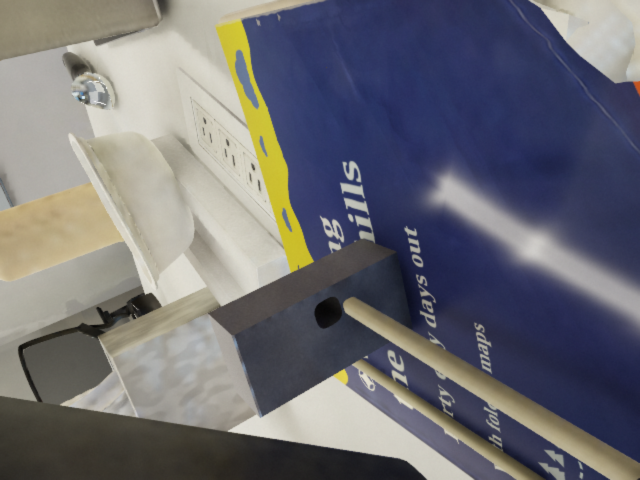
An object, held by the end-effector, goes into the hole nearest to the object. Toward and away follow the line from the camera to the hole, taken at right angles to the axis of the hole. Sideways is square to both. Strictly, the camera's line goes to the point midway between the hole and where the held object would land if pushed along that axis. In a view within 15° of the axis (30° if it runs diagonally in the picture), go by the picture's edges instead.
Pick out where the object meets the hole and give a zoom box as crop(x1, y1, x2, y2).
crop(310, 240, 420, 350)
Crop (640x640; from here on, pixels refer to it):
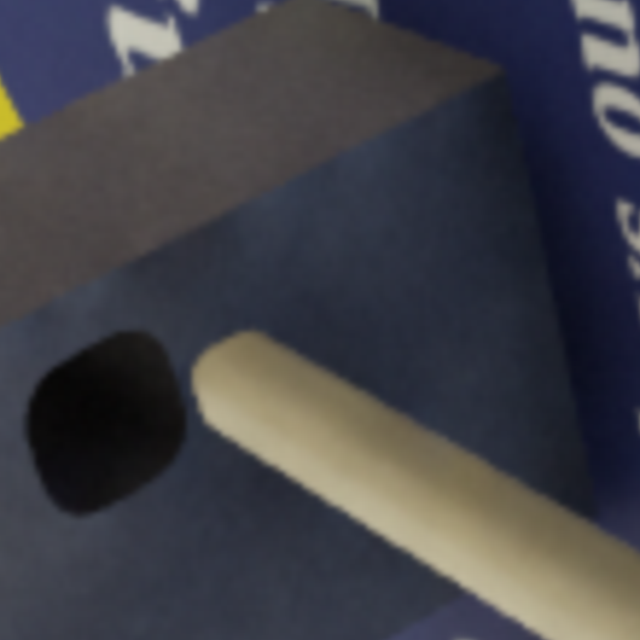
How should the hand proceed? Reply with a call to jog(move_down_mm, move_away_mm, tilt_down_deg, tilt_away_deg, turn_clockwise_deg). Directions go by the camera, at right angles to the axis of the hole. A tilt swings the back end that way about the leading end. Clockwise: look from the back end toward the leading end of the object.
jog(5.8, 0.1, -1, 6, 0)
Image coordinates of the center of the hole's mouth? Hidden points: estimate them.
(107, 422)
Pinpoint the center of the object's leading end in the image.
(236, 379)
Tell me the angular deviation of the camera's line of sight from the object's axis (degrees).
33
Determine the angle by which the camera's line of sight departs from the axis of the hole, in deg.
38
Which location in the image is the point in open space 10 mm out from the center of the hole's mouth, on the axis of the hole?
(202, 481)
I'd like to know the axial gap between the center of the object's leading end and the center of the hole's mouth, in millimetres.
8.2
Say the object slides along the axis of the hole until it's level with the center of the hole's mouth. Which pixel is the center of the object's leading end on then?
(157, 334)
